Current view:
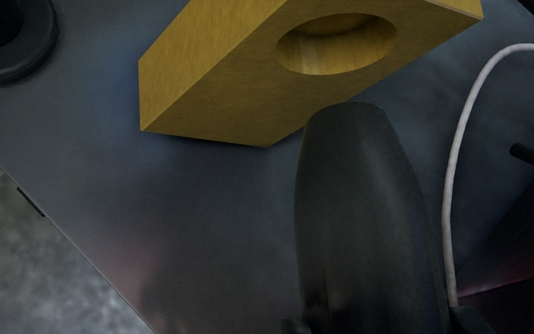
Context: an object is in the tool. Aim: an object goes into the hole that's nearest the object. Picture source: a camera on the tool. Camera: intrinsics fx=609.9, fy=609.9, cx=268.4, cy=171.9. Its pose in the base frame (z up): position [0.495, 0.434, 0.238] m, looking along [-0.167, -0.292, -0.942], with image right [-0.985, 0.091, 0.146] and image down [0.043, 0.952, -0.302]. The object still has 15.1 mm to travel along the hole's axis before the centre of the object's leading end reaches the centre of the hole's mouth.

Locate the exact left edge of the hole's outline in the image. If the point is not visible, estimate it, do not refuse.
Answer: (274, 56)
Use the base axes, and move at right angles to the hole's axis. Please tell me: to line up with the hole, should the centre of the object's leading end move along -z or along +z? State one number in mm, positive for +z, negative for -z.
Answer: +17.9
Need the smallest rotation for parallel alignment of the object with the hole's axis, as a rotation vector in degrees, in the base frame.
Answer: [-6, 0, 2]
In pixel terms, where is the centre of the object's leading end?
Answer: (345, 118)
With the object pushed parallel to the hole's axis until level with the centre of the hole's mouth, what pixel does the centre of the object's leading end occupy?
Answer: (339, 74)
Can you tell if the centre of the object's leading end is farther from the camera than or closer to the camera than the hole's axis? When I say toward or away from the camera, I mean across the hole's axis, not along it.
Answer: farther
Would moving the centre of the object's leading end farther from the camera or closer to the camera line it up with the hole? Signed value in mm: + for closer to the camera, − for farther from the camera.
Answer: +18.8
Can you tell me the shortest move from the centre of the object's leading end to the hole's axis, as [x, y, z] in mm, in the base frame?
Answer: [5.7, 0.0, 17.9]
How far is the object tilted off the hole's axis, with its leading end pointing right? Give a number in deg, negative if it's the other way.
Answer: 0
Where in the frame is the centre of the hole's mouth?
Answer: (335, 46)
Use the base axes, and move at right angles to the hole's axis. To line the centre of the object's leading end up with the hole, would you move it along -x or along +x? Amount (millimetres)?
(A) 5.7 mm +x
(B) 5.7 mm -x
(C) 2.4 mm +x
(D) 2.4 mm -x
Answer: A
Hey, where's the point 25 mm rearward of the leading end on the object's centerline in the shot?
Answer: (356, 193)
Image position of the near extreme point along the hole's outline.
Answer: (331, 14)
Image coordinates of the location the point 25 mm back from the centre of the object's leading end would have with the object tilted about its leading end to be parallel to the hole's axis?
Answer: (355, 196)
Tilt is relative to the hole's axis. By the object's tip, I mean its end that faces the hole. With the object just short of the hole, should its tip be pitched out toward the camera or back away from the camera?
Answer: Out toward the camera
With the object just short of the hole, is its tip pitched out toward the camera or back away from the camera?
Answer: Back away from the camera
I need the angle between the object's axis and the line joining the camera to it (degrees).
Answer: 63
